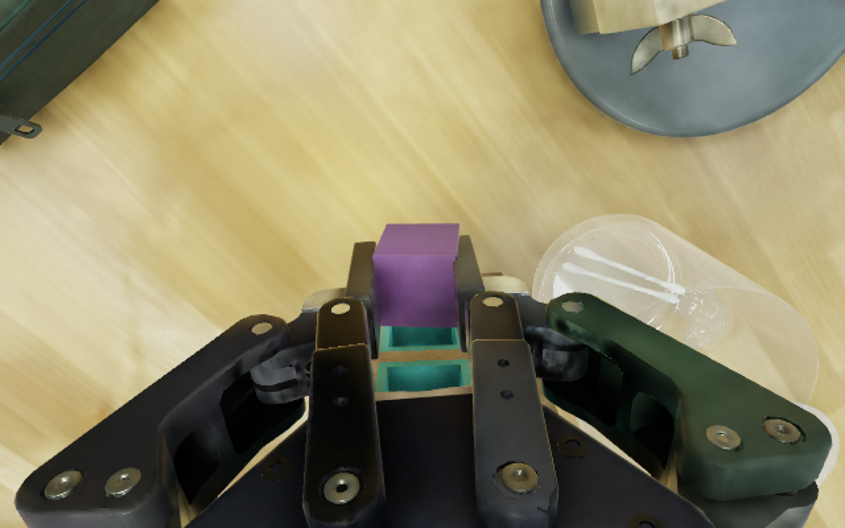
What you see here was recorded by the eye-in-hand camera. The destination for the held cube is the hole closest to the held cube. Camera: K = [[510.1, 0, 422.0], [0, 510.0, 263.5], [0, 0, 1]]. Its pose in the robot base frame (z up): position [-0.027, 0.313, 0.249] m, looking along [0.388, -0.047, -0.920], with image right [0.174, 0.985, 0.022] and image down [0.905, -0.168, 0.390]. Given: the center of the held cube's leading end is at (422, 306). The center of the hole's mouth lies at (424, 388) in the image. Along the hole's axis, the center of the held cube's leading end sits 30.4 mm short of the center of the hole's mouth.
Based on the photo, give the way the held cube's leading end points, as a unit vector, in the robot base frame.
[0.99, -0.12, -0.07]
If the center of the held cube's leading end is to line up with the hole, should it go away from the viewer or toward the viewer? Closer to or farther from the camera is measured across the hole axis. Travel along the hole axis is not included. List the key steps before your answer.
Leading end at (422, 306), hole at (424, 388)
Gap along the axis ≈ 30.4 mm
Pushed straight in, it lands at (424, 380)
Its miss has a component of 7.6 px away from the viewer
Scale that way ≈ 1.69 px/mm
Offset = 7.6 / 1.69 = 4.5 mm
Answer: toward
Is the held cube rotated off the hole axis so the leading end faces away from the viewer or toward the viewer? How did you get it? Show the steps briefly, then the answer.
If it were straight, the held cube would be seen about 62° from end-on
It's seen about 58° from end-on
Its back end leans 62 - 58 = 4° toward the viewer, so its leading end points away from the viewer
Answer: away
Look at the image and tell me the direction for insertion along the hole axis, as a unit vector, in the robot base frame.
[0.99, -0.14, 0.00]
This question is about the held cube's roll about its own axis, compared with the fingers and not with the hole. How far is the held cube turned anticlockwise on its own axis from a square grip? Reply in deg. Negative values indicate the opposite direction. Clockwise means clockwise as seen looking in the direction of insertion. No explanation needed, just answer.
-9
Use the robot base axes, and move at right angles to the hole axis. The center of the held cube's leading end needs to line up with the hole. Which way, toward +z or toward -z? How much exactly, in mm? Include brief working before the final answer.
Move to the right ≈ -0.2 mm, along [0.14, 0.99, 0.01]
Move away from the viewer ≈ -4.5 mm, along [0.00, 0.01, -1.00]
z: -0.2 × 0.01 + -4.5 × -1.0 = 4.5 mm
Answer: 4.5 mm +z
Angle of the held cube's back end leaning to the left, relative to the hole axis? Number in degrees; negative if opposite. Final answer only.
1
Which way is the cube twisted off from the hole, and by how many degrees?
Clockwise, 8°
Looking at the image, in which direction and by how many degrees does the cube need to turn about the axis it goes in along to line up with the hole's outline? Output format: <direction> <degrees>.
counterclockwise 8
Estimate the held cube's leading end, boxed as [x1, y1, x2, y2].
[379, 287, 461, 328]
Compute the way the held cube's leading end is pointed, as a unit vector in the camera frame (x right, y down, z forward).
[0.05, 0.89, 0.45]
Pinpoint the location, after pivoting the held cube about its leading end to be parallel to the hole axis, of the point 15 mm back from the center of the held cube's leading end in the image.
(420, 266)
